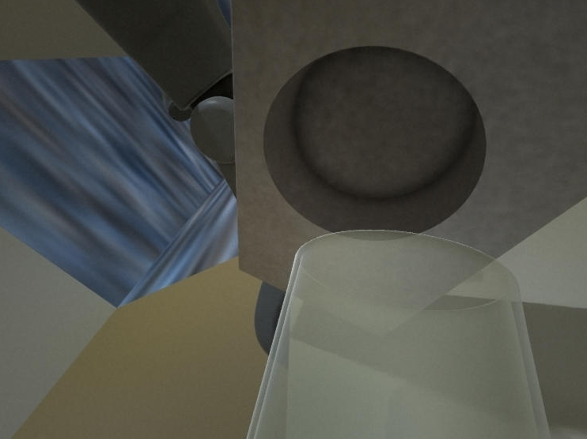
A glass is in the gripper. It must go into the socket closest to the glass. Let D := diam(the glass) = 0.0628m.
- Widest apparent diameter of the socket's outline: 223 px
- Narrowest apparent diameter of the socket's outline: 193 px
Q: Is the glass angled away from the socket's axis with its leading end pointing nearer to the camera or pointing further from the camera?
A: Nearer
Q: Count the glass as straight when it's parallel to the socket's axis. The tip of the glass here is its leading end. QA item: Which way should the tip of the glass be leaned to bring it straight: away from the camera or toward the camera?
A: The tip should be leaned 13° away from the camera.
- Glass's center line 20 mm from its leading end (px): (384, 344)
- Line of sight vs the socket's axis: 33°
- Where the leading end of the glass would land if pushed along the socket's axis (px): (394, 239)
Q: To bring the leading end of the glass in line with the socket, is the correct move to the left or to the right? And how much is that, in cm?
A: 1.86 cm left
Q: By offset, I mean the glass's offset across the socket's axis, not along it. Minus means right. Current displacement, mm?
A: -18.6 mm
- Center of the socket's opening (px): (354, 168)
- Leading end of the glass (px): (388, 279)
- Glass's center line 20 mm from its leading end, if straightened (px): (378, 338)
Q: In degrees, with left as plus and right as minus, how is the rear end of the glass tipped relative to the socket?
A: -7°
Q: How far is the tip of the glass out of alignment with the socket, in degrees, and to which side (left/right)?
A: 7 degrees, left
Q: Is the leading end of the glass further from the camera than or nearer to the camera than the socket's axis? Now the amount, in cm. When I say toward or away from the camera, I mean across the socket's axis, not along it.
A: 2.75 cm further
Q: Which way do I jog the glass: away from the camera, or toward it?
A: toward
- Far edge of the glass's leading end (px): (372, 303)
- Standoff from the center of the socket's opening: 1.83 cm
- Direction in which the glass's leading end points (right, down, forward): [0.26, -0.82, 0.51]
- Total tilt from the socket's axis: 15°
